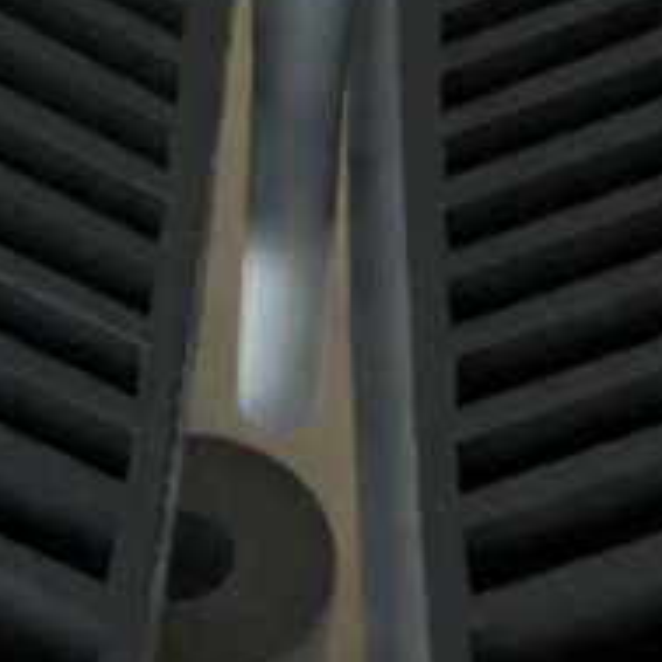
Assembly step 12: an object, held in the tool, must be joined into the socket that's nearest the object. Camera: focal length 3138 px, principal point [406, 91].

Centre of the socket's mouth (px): [179, 555]
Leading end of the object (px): [279, 401]
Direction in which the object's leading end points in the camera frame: [-0.06, 0.75, 0.66]
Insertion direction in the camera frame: [-0.07, 0.71, 0.70]
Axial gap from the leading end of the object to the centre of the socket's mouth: 2.6 mm
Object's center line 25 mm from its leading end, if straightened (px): [300, 66]
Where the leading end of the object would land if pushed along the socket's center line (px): [278, 432]
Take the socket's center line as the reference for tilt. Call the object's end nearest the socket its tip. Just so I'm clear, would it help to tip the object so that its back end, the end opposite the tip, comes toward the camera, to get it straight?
Yes
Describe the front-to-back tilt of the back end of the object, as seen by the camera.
Leaning away from the camera
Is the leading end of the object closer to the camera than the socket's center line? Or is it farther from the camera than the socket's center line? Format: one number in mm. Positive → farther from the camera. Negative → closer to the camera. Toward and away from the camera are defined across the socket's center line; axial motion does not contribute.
8.4
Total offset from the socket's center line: 9.7 mm
